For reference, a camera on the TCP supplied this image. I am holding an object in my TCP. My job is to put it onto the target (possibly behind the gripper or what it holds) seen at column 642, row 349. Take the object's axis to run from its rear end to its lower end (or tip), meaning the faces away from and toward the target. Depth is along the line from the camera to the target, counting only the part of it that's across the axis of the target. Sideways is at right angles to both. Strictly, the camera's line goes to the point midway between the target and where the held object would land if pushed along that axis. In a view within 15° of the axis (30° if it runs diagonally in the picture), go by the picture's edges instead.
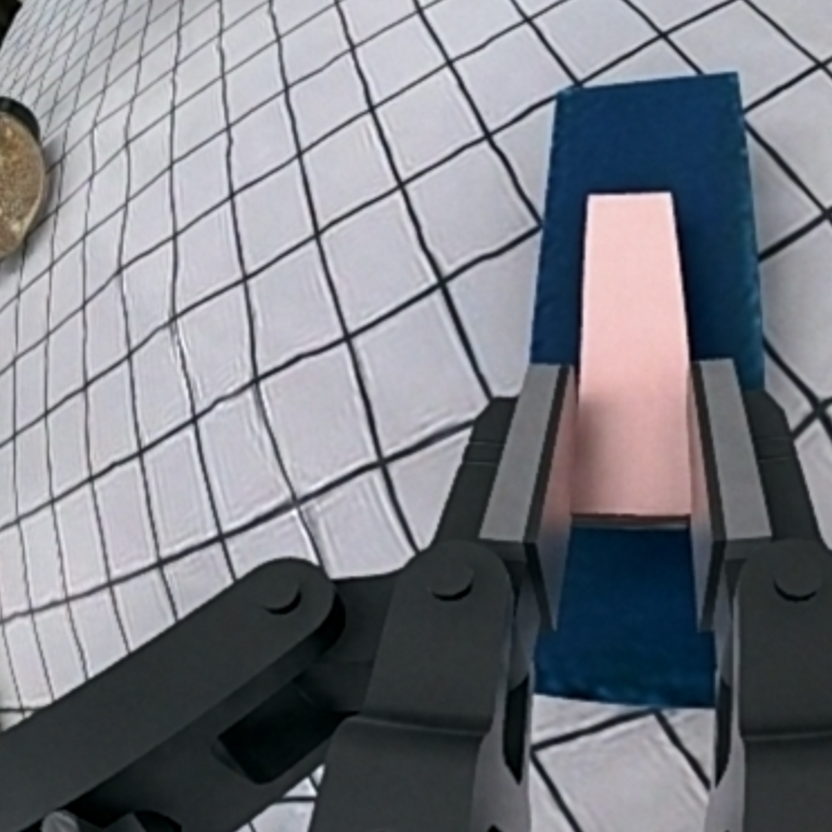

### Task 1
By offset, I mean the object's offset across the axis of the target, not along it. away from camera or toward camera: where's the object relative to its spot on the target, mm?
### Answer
toward camera, 3 mm

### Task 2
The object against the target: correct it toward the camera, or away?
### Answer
away

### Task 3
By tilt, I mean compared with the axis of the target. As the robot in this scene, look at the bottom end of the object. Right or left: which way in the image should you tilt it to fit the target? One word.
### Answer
right

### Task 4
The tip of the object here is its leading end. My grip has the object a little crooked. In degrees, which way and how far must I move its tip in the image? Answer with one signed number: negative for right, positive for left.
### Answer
-12°

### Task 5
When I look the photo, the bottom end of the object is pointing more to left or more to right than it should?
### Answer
left

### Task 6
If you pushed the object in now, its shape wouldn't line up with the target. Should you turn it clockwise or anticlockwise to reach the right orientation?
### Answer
Turn it clockwise.

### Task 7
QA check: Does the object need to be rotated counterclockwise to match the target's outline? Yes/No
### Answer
No

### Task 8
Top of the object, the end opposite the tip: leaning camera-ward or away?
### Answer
Away
